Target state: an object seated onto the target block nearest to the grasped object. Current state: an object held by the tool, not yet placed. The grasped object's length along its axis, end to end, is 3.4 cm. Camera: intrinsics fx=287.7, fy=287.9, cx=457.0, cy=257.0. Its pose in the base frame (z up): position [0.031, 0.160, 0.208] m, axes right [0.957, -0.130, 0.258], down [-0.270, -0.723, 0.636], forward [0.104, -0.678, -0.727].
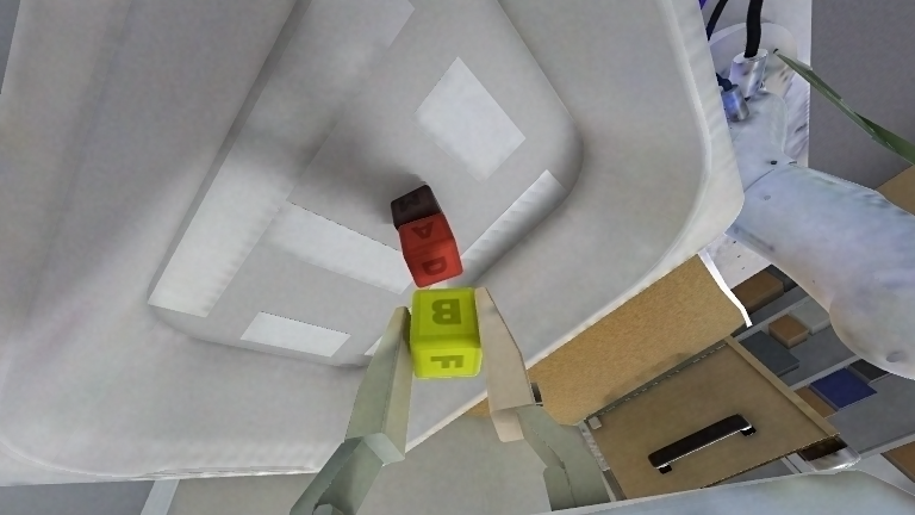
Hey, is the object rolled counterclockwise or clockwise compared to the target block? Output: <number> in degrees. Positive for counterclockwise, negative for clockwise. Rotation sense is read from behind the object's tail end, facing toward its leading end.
-13.1
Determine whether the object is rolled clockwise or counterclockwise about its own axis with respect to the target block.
Clockwise
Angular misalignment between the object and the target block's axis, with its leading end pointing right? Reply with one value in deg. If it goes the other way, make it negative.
+10.7
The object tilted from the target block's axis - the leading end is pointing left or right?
Right
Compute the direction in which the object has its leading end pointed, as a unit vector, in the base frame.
[0.19, -0.02, -0.98]
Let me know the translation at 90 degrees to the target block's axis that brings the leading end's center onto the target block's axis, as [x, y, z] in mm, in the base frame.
[1.7, 0.2, 0.0]
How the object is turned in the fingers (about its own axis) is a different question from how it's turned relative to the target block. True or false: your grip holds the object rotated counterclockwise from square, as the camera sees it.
False
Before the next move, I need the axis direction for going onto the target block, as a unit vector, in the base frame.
[0.00, 0.00, -1.00]
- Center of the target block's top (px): [435, 266]
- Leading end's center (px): [444, 306]
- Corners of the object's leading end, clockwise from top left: [413, 287], [475, 285], [471, 322], [417, 324]
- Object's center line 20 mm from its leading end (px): [446, 337]
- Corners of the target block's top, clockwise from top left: [404, 257], [454, 240], [463, 275], [419, 290]
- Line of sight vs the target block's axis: 43.6°
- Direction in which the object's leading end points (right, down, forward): [-0.07, -0.66, 0.75]
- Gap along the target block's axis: 33 mm
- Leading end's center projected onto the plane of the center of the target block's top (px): [433, 267]
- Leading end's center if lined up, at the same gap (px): [447, 305]
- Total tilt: 10.8°
